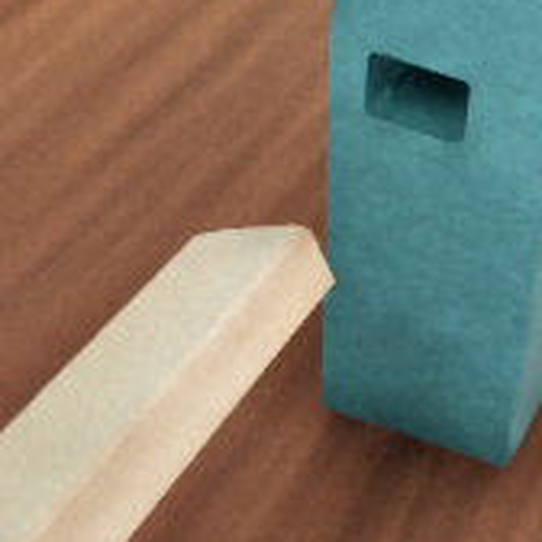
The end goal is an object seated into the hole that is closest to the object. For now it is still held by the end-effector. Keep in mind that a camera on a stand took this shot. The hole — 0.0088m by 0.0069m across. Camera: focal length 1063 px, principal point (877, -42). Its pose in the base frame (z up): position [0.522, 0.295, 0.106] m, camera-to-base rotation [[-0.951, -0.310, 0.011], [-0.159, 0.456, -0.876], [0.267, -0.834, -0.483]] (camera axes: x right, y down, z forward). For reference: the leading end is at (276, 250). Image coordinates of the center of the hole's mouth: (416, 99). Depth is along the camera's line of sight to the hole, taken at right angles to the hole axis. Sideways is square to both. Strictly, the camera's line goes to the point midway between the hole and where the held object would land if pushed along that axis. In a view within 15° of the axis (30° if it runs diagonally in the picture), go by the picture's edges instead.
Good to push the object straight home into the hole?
No. Turn the object 21 deg clockwise, as seen from its back end. Then push it straight in.
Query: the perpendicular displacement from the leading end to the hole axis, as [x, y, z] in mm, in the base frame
[0.1, 0.0, 0.0]
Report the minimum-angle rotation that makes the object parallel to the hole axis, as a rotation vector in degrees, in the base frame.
[2, 0, 0]
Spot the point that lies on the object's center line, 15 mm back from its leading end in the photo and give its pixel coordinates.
(100, 447)
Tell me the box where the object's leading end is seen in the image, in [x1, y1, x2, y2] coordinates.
[212, 216, 338, 284]
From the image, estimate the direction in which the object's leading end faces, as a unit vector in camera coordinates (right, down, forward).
[0.16, -0.49, 0.86]
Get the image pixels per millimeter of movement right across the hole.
12.5
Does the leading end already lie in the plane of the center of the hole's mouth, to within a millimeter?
No
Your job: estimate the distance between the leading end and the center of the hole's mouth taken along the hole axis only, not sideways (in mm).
17.8 mm
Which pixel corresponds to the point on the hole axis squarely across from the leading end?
(274, 250)
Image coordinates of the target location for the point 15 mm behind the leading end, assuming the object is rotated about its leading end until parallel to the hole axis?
(98, 440)
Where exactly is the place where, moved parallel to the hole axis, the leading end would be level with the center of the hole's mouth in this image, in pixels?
(417, 99)
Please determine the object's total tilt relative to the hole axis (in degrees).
2 deg
